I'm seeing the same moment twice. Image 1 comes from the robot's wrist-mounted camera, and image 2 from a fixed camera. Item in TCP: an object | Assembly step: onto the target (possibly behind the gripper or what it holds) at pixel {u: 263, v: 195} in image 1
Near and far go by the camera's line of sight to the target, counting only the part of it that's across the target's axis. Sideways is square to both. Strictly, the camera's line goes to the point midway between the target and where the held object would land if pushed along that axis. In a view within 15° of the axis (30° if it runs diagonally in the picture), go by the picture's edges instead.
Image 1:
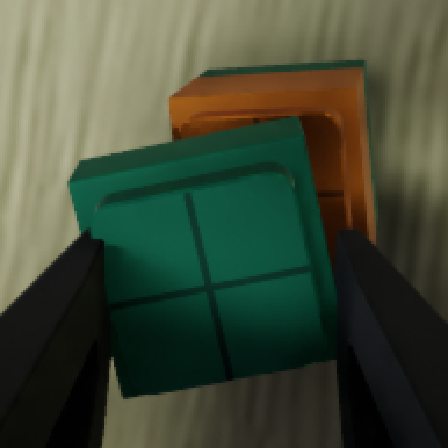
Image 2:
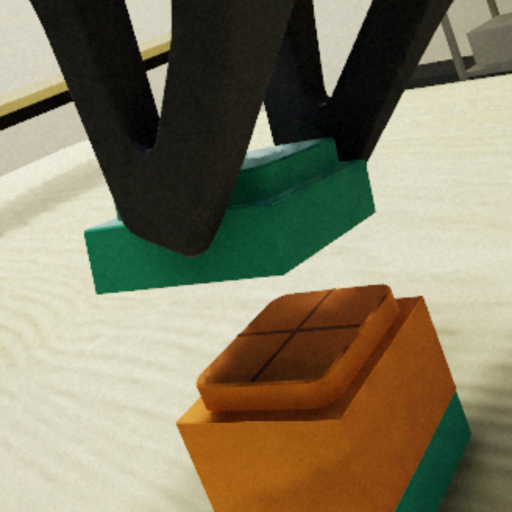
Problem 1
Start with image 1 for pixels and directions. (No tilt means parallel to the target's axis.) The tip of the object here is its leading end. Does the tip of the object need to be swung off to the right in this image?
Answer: Yes.
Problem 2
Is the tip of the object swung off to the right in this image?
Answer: No.
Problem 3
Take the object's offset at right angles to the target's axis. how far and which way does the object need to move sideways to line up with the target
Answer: 3 mm right
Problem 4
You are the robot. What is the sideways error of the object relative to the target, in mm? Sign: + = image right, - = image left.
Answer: -3 mm
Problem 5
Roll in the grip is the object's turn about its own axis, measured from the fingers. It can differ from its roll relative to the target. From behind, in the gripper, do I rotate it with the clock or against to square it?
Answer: with
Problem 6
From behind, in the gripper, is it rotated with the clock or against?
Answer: against
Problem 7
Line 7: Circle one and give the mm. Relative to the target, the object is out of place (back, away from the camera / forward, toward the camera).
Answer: Back, away from the camera, 3 mm
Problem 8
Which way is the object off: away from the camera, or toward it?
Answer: away
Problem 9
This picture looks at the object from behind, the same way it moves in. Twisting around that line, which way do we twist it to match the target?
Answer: Clockwise.
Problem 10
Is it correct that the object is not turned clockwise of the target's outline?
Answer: Yes
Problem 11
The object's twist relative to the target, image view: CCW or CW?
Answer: CCW
